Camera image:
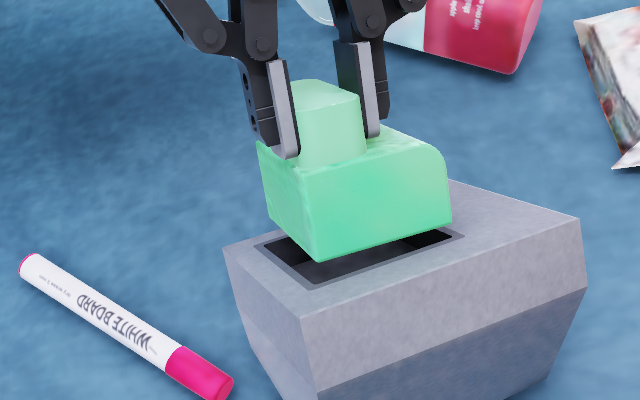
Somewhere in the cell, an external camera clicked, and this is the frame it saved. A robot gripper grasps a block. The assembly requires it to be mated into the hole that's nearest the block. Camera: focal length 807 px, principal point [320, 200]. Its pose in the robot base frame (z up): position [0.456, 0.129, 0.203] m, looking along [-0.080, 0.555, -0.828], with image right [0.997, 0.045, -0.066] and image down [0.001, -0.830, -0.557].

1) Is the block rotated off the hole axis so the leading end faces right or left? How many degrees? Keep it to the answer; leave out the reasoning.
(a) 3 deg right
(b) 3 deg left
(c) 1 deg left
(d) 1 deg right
b

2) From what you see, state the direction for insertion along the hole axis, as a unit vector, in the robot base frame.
[0.19, -0.63, -0.76]

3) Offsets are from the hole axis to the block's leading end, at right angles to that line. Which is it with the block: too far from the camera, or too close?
Too close to the camera, 2.6 mm.

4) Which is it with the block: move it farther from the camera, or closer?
Move it farther from the camera, 2.6 mm.

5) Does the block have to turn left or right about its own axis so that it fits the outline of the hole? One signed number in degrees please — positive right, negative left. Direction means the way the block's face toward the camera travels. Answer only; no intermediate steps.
2

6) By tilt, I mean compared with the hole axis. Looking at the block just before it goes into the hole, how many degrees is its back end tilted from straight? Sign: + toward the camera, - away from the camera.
+3°

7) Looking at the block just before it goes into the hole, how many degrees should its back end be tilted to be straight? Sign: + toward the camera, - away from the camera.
-3°

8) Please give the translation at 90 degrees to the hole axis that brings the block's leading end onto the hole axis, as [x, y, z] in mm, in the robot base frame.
[-3.5, 1.3, -1.9]

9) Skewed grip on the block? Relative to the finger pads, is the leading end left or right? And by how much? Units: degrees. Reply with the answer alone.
0 deg

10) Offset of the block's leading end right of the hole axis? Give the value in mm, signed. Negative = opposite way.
3.3

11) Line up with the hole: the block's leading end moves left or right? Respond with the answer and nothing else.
Left

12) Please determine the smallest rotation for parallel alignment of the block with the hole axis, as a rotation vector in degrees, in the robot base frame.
[-3, -3, 2]

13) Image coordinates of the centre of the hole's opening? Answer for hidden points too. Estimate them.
[352, 241]

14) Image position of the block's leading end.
[355, 221]

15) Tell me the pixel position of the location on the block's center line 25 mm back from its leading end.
[347, 166]

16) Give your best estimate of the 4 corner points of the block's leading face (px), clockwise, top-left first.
[268, 218], [387, 185], [454, 224], [316, 264]

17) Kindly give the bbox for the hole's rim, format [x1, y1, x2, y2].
[262, 206, 454, 285]

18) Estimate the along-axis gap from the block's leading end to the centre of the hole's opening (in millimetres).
9.5 mm

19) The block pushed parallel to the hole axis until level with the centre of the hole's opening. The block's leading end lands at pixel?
[360, 241]

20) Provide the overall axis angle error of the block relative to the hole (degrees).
5 deg
